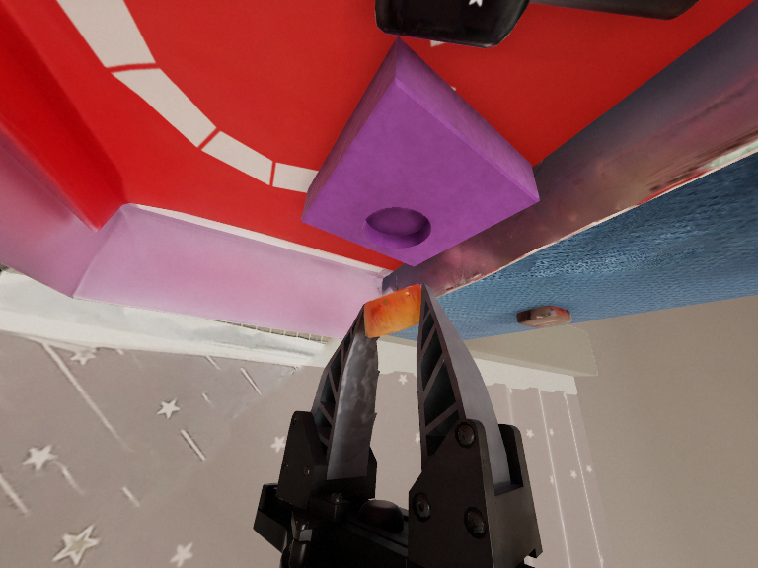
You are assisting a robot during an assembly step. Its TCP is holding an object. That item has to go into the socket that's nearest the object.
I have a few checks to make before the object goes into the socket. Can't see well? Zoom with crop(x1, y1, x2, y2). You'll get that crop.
crop(270, 160, 440, 330)
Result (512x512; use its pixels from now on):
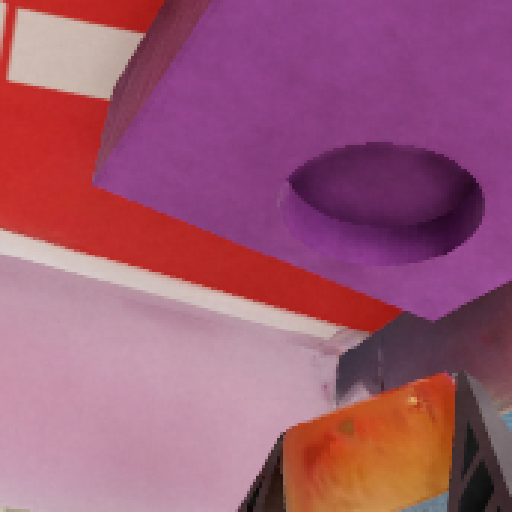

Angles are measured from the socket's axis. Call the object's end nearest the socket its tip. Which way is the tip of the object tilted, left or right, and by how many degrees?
Left, 22 degrees

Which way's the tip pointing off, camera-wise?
Toward the camera.

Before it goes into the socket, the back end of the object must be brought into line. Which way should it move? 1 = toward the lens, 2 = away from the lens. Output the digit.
1
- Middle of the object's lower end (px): (364, 400)
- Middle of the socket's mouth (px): (380, 212)
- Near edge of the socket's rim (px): (384, 143)
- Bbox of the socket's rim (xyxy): [278, 143, 485, 265]
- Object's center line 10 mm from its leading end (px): (384, 454)
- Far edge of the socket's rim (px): (377, 266)
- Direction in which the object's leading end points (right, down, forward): [-0.34, -0.94, 0.03]
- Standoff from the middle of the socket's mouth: 37.4 mm
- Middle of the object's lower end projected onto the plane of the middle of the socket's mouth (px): (372, 221)
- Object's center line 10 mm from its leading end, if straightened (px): (362, 455)
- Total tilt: 32°
